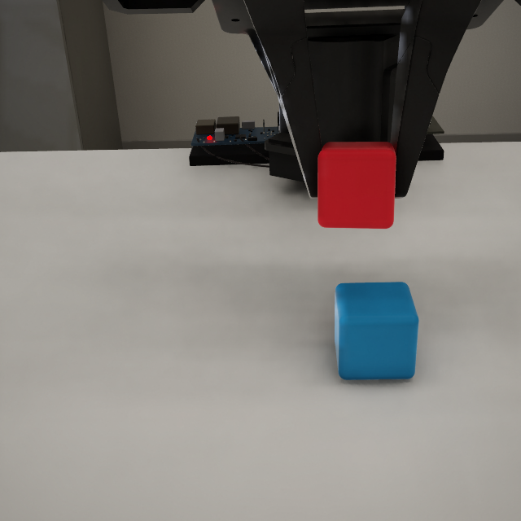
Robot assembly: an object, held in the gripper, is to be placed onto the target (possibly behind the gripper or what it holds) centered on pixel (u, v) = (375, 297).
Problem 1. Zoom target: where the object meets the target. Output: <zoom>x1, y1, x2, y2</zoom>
<zoom>250, 90, 500, 340</zoom>
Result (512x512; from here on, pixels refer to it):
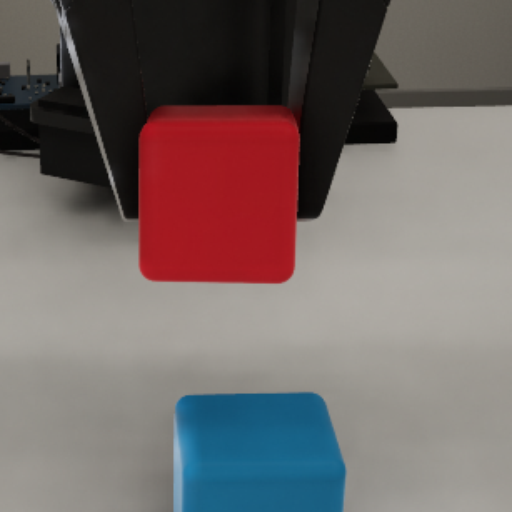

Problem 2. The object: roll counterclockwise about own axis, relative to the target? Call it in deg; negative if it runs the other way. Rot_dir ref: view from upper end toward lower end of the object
-6.7

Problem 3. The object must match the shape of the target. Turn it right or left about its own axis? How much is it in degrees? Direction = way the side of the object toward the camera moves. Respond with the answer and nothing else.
Right, 6.7°

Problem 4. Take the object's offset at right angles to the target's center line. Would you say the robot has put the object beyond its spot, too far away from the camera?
Yes

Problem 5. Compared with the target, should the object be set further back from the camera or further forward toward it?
Further forward

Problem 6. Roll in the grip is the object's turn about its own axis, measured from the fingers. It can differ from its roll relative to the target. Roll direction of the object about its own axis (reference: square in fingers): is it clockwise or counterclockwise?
Clockwise

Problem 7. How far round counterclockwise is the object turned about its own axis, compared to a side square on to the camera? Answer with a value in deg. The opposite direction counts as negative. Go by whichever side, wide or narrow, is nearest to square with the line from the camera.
-1.2

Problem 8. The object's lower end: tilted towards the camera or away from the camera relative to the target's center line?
Towards

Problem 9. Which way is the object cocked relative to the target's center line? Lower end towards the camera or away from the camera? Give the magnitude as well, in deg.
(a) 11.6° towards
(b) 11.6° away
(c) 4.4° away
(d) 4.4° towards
a

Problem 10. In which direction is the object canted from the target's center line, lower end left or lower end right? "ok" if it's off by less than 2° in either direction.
ok

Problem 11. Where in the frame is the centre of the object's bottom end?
(217, 268)

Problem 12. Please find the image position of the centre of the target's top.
(257, 425)

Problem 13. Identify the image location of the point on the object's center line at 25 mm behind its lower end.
(220, 119)

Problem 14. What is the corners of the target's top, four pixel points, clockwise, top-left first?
(177, 390), (322, 387), (345, 463), (186, 466)

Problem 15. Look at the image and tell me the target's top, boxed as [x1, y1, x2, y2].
[177, 387, 345, 466]

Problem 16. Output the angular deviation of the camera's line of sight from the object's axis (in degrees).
77.2°

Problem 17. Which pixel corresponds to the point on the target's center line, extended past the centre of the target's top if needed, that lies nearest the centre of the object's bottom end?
(262, 302)

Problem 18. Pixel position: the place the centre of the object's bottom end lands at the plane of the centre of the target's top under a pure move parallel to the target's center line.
(214, 386)
